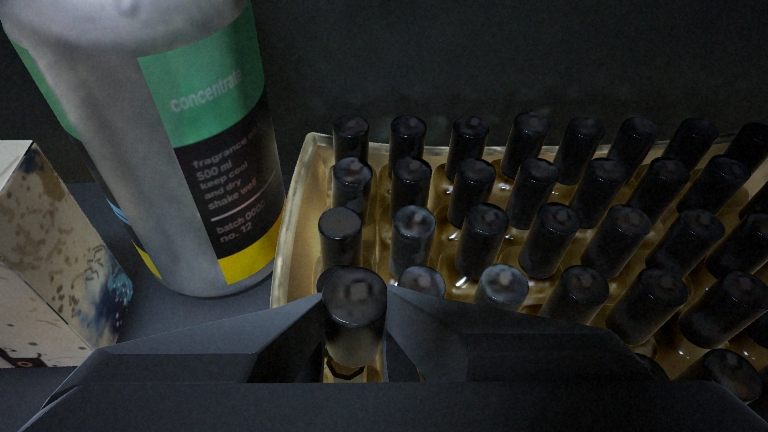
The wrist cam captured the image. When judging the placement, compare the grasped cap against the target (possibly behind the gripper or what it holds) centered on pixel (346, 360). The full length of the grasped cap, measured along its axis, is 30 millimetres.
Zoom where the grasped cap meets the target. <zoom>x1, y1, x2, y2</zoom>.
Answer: <zoom>280, 230, 460, 410</zoom>
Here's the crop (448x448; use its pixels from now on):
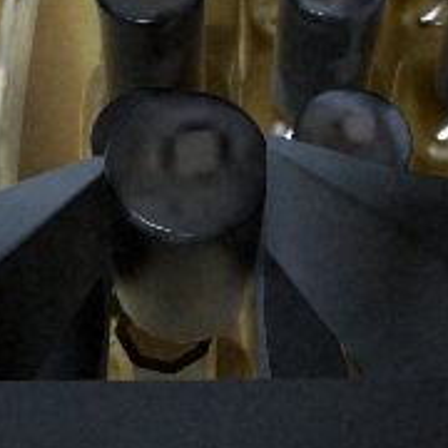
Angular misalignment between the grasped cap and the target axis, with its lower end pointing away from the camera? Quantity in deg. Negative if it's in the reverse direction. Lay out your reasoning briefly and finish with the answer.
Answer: Lower end at (184, 275)
20 mm back along its center line: (186, 202)
If it were straight, that would be at (182, 187)
The difference has a component of 15.7 px closer to the camera
At about 8.87 px/mm, that's 15.7 / 8.87 = 1.8 mm
Its rear end leans asin(1.8 / 20) = 5° that way, so its lower end points farther from the camera
Final answer: +5
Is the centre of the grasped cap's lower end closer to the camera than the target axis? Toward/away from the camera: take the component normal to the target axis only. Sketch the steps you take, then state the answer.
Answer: Lower end at (184, 275), target at (165, 324)
Gap along the axis ≈ 6.6 mm
Pushed straight on, it lands at (184, 301)
Its miss has a component of 22.6 px farther from the camera
Scale that way ≈ 8.14 px/mm
Offset = 22.6 / 8.14 = 2.8 mm
Final answer: No
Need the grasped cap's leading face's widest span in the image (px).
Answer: 139
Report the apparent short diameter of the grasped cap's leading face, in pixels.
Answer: 134
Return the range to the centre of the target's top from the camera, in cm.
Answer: 14.2 cm
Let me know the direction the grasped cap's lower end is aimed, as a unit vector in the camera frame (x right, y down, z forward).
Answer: [-0.06, 0.58, 0.81]
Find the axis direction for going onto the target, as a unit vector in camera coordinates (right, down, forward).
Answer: [-0.04, 0.65, 0.76]
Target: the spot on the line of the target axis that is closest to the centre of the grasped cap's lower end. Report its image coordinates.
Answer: (164, 300)
